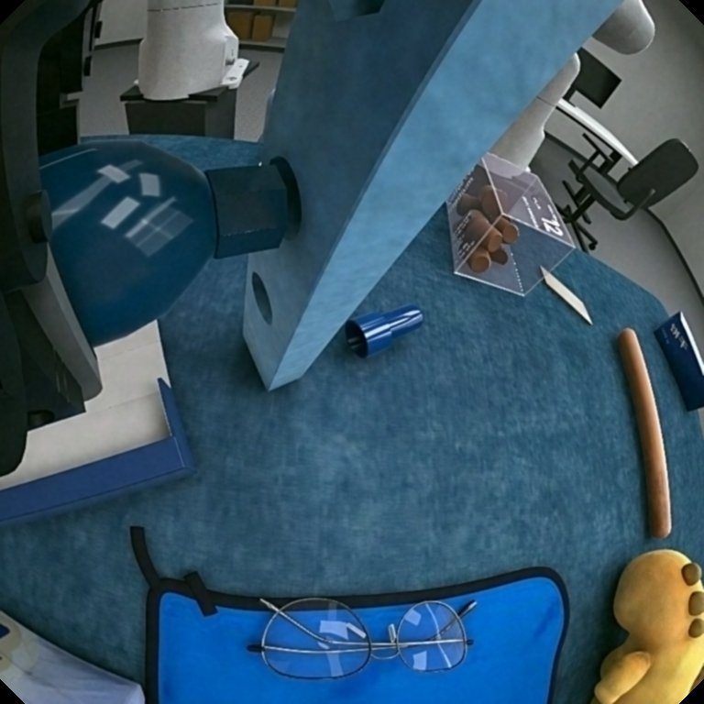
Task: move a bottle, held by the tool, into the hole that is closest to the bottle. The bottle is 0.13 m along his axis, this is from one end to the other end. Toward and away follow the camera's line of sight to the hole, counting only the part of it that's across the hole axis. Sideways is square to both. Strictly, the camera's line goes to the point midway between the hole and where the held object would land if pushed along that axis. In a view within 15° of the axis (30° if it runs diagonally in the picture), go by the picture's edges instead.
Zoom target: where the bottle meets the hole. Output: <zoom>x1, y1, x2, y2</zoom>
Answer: <zoom>0, 70, 370, 440</zoom>
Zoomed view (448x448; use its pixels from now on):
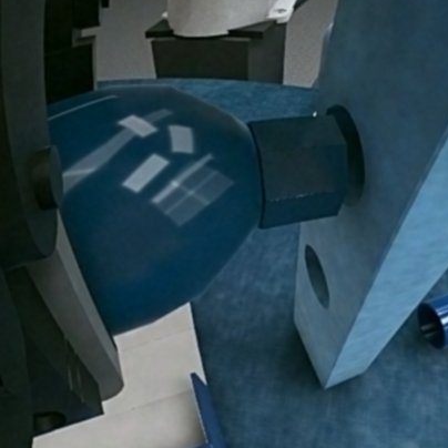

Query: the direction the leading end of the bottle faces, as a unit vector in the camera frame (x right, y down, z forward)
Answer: [0.81, -0.30, 0.51]

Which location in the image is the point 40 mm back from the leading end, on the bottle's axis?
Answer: (124, 206)

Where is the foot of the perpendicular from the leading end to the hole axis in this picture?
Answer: (323, 160)

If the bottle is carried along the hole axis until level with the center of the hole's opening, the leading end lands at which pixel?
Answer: (344, 161)

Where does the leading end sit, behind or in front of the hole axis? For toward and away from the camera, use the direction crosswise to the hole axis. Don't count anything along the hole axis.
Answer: In front

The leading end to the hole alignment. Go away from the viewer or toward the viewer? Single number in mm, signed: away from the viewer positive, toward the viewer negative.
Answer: 1.7

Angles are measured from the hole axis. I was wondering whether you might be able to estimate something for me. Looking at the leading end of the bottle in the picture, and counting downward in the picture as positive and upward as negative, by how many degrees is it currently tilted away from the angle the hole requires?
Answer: +5.2°

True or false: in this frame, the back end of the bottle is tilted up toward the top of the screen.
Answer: True

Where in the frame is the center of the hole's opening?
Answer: (341, 156)

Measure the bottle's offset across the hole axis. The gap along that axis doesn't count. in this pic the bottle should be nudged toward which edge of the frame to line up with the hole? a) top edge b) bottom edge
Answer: a

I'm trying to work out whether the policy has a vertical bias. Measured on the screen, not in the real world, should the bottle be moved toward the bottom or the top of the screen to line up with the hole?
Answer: Top

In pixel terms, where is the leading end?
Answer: (327, 164)

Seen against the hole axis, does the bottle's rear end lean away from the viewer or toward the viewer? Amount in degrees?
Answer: Toward, 4.3°
